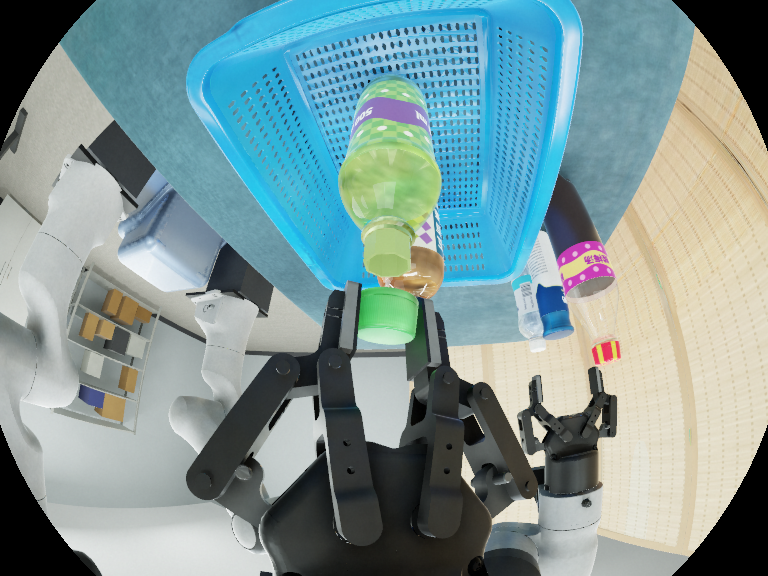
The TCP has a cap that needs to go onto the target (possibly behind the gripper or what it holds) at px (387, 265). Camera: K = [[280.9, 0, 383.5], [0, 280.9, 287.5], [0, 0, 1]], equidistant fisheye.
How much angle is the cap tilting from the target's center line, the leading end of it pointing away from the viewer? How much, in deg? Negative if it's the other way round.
-1
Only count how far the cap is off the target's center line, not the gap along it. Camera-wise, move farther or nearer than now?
Nearer
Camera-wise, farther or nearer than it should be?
Farther
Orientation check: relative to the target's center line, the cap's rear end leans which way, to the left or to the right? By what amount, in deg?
left, 3°
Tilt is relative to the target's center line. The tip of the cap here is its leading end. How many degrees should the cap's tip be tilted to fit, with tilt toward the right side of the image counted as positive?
-3°
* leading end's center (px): [387, 300]
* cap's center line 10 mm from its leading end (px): [385, 319]
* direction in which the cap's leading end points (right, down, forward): [0.10, -0.89, 0.45]
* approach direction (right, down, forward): [0.04, -0.88, 0.46]
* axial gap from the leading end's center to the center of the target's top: 18.6 mm
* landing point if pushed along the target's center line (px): [388, 268]
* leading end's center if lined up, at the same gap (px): [386, 298]
